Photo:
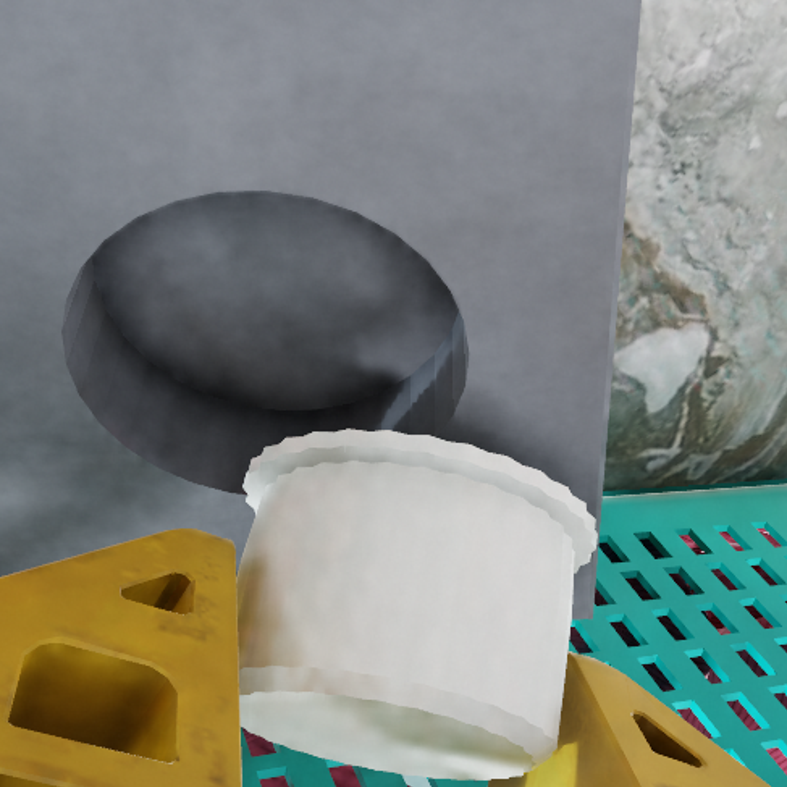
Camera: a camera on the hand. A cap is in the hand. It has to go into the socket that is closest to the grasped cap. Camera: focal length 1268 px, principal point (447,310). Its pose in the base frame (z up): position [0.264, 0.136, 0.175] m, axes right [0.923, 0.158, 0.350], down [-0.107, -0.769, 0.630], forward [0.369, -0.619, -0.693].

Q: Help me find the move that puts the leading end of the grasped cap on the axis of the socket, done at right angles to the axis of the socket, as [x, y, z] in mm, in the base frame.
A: [-14.7, 10.7, -5.4]
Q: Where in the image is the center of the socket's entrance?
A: (267,359)
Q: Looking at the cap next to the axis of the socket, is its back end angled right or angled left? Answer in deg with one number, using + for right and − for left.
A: -8
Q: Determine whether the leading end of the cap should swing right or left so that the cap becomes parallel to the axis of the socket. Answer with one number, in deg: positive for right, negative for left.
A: -8
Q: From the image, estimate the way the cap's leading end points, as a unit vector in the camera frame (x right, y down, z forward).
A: [0.16, -0.85, 0.51]
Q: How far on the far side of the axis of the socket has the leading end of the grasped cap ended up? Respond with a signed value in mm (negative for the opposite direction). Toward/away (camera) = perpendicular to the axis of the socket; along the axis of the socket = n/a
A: 12
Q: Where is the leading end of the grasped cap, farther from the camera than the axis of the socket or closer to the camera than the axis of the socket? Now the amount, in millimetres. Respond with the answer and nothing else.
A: farther, 12 mm
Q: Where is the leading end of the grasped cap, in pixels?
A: (420,510)
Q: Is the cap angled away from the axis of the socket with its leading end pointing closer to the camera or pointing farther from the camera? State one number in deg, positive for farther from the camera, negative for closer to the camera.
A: -21
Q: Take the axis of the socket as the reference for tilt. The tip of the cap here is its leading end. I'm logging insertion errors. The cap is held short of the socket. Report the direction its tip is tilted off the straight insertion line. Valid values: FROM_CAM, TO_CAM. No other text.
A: TO_CAM
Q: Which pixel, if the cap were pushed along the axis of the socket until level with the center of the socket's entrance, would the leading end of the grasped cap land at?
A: (421,459)
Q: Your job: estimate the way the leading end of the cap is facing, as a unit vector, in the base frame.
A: [0.43, 0.36, -0.83]
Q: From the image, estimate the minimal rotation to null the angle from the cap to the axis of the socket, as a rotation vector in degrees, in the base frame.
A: [-20, 7, -7]
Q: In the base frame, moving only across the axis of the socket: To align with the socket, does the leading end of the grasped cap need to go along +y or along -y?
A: +y
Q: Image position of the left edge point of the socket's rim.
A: (62,344)
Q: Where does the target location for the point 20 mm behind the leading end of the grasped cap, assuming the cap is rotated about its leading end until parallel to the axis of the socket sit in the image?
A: (418,695)
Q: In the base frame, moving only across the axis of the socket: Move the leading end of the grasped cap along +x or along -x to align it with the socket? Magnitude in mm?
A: -x, 15 mm
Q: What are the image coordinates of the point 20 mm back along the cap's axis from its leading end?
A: (380,727)
